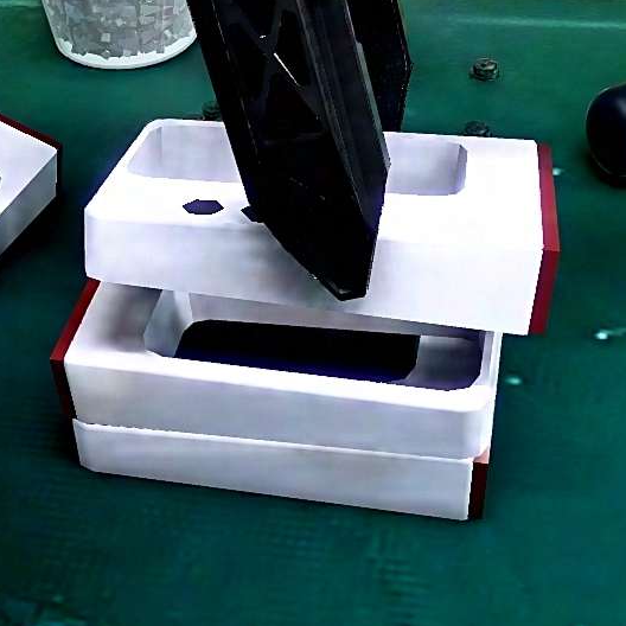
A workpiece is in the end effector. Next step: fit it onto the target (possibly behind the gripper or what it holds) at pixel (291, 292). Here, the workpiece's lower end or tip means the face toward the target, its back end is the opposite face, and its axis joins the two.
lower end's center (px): (323, 245)
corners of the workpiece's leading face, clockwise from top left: (148, 172), (537, 217), (543, 337), (77, 278)
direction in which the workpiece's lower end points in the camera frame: [-0.05, 0.87, 0.49]
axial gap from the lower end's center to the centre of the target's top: 12.5 mm
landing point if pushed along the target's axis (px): (323, 286)
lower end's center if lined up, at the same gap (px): (290, 251)
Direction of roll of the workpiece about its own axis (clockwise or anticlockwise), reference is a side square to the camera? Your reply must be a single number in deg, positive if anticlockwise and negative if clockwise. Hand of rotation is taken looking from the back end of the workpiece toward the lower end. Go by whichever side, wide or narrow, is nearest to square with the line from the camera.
-4.7
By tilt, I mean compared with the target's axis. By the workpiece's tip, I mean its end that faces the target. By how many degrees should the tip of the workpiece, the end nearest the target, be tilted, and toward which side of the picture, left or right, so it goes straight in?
5.3° to the right
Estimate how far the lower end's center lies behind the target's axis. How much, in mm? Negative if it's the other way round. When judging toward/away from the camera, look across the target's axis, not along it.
+2.0
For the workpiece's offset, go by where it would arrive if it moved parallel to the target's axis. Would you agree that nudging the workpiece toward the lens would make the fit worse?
No
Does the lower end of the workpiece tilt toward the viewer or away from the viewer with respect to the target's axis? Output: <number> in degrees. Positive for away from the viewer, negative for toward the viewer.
-13.0
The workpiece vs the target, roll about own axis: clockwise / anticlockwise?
anticlockwise
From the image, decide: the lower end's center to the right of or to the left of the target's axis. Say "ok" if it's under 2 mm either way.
right
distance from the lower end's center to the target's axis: 8.1 mm
